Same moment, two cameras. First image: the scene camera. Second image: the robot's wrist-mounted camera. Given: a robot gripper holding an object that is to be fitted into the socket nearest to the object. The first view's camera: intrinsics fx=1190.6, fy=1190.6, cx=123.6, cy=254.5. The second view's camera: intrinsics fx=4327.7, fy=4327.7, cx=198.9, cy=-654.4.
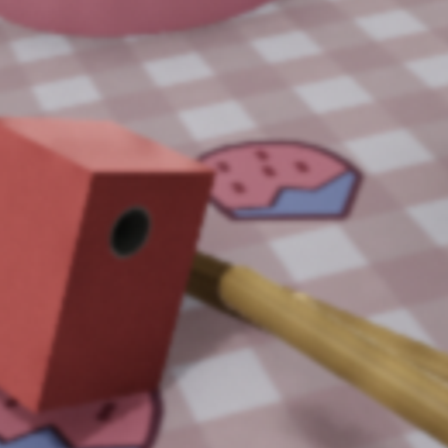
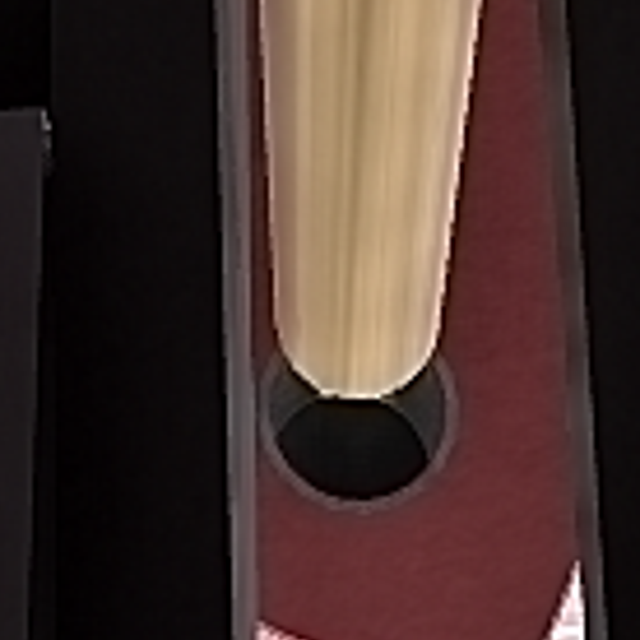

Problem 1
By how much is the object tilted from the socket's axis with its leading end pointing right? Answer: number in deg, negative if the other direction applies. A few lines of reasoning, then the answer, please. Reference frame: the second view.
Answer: Leading end at [356, 329]
20 mm back along its center line: [364, 139]
If it were straight, that would be at [373, 197]
The difference has a component of 8.2 px left
At about 35.82 px/mm, that's 8.2 / 35.82 = 0.2 mm
Its tail end leans asin(0.2 / 20) = 1° that way, so its leading end points right
Final answer: 1
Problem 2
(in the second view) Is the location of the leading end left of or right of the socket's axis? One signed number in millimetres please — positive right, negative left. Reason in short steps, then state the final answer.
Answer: Leading end at [356, 329], socket at [357, 409]
Gap along the axis ≈ 17.2 mm
Pushed straight in, it lands at [345, 418]
Its miss has a component of 12.4 px left
Scale that way ≈ 27.96 px/mm
Offset = 12.4 / 27.96 = 0.4 mm
Final answer: -0.4
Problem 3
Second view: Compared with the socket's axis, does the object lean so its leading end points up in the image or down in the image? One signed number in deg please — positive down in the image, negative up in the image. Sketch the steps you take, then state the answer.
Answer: Leading end at [356, 329]
20 mm back along its center line: [364, 139]
If it were straight, that would be at [373, 197]
The difference has a component of 58.6 px up in the image
At about 35.61 px/mm, that's 58.6 / 35.61 = 1.6 mm
Its tail end leans asin(1.6 / 20) = 5° that way, so its leading end points down in the image
Final answer: 5
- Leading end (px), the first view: [229, 281]
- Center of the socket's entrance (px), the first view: [130, 232]
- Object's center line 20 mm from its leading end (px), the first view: [362, 363]
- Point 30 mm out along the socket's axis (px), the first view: [308, 329]
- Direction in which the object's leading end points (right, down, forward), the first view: [-0.67, -0.44, 0.60]
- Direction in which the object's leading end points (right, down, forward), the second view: [0.02, 0.47, 0.88]
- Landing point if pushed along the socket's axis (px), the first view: [132, 228]
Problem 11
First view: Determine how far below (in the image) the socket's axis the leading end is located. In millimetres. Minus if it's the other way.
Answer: -0.5
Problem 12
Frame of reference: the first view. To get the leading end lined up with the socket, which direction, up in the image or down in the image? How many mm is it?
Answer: Down, 0.5 mm
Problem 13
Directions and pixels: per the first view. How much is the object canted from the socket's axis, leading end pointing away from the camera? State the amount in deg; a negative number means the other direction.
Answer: -4
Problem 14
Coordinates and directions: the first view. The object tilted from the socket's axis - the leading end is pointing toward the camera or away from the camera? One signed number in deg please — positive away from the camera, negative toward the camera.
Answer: -4
